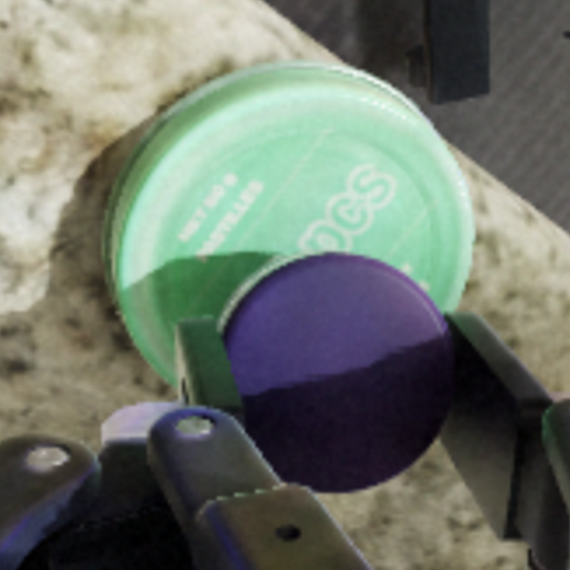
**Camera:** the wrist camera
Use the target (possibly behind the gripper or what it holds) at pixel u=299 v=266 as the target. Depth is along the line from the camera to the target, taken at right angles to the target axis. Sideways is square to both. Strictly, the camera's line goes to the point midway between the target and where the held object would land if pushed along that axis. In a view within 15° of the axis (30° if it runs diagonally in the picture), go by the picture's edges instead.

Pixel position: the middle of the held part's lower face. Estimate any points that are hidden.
[321, 362]

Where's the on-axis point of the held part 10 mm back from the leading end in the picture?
[332, 371]

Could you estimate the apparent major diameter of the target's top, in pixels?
371 px

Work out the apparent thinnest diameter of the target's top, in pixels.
322 px

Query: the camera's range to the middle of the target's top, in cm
18.3 cm

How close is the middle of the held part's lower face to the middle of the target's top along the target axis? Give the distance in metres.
0.018 m

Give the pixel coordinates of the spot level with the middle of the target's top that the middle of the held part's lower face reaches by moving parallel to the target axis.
[295, 315]

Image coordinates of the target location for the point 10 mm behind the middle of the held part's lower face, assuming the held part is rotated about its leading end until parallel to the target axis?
[337, 392]

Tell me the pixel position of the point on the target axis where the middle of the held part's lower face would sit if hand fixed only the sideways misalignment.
[326, 309]

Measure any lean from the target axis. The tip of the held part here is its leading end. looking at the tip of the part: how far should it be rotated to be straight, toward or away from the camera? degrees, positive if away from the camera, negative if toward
-22°

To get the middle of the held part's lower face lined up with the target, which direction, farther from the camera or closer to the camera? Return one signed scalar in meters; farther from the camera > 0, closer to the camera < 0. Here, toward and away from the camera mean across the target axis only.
-0.009
